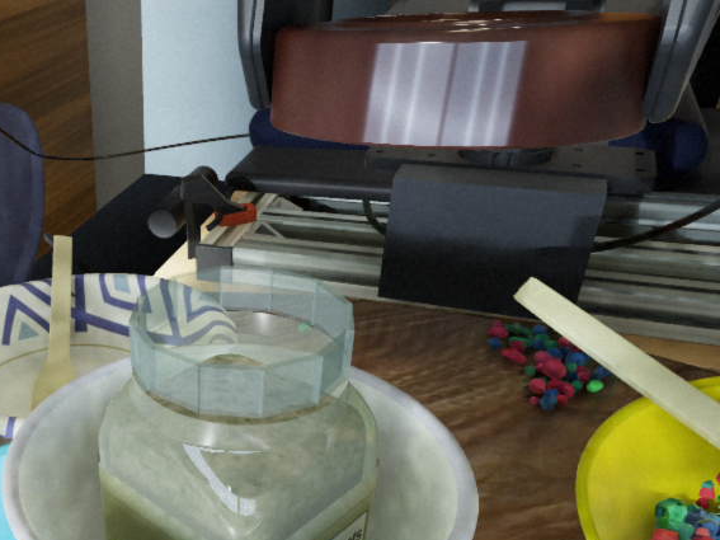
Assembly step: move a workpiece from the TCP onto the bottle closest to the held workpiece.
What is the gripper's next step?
Swing the workpiece's upper end 8 deg closer to the camera, pivoting on its leading end. Move the workpiece 26.6 mm left and 10.7 mm farther from the camera. Then guide it straight on.
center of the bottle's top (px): (239, 311)
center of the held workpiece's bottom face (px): (442, 120)
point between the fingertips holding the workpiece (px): (446, 78)
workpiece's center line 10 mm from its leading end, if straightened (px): (455, 40)
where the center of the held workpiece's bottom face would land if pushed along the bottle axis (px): (405, 354)
